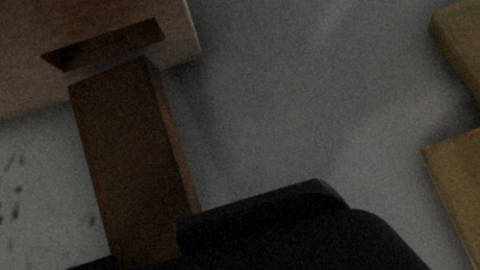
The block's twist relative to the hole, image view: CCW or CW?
CCW
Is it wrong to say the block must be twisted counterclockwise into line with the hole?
Yes
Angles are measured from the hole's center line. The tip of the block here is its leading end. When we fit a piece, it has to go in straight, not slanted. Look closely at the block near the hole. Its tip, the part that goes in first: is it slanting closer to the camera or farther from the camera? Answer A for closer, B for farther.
B
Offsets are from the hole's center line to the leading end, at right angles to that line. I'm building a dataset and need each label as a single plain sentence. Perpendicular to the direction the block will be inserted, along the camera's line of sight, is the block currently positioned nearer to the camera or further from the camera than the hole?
It is positioned further from the camera.
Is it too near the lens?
No
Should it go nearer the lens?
Yes
